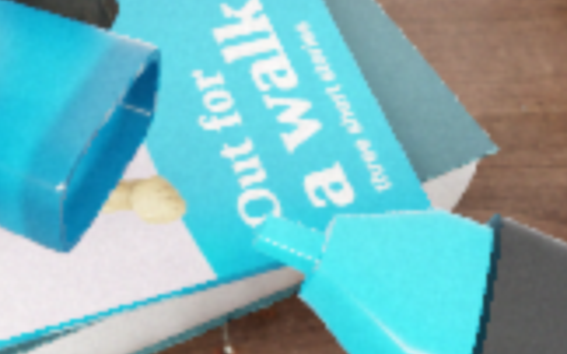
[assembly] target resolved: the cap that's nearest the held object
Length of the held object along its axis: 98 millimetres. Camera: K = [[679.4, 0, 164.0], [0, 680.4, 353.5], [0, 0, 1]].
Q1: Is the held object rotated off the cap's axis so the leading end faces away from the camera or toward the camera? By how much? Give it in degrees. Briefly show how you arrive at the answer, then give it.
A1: If it were straight, the held object would be seen about 86° from end-on
It's seen about 91° from end-on
Its rear end leans 91 - 86 = 5° away from the camera, so its leading end points toward the camera
=> toward, 5°
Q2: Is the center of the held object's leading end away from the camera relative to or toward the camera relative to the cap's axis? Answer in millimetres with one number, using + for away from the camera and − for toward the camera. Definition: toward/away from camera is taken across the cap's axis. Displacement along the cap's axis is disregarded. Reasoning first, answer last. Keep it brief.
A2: Leading end at (254, 227), cap at (114, 149)
Gap along the axis ≈ 17.6 mm
Pushed straight in, it lands at (115, 174)
Its miss has a component of 8.9 px away from the camera
Scale that way ≈ 2.51 px/mm
Offset = 8.9 / 2.51 = 3.5 mm
=> 3.5
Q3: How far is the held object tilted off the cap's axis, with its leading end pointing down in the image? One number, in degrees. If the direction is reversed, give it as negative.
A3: -3
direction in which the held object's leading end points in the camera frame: [-0.91, -0.41, 0.03]
